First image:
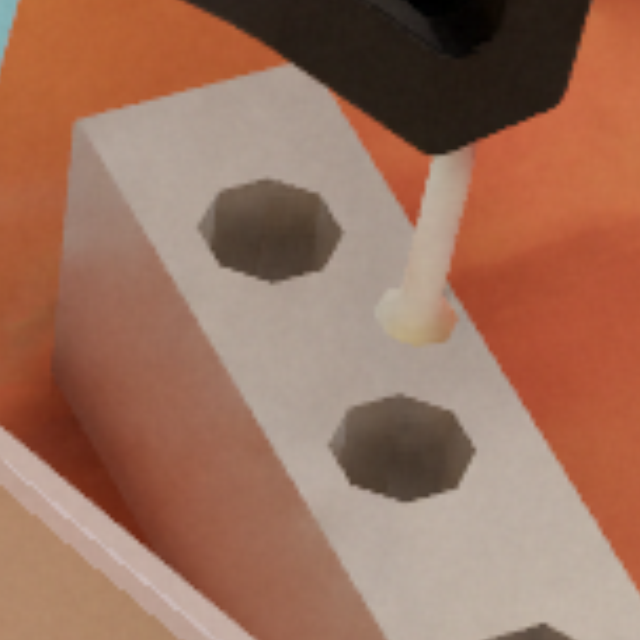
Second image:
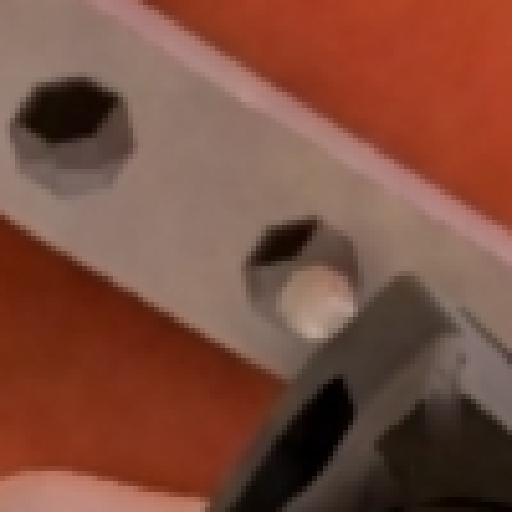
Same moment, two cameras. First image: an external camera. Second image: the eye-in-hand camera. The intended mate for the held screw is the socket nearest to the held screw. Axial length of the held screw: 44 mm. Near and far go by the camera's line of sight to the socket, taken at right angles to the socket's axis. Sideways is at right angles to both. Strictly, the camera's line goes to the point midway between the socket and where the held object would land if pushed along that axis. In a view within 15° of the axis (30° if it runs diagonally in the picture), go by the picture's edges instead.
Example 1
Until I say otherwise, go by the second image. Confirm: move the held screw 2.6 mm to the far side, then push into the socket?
Not yet. Tilt the held screw's tail end 5° left and 6° to the far side, pivoting on its leading end. Then make that move, and guide it straight in.
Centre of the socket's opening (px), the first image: x=402, y=448
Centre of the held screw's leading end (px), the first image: x=413, y=325
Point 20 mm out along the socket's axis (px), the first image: x=420, y=306
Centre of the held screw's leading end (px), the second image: x=313, y=299
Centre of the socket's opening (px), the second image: x=302, y=275
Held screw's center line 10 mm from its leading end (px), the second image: x=335, y=318
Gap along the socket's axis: 14.6 mm
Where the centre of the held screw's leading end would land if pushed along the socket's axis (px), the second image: x=289, y=259
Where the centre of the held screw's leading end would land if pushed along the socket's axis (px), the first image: x=400, y=428
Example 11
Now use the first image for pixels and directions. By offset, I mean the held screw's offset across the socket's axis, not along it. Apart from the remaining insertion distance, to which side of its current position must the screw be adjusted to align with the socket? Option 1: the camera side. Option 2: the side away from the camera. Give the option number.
1
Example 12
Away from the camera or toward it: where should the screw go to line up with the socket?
Toward it
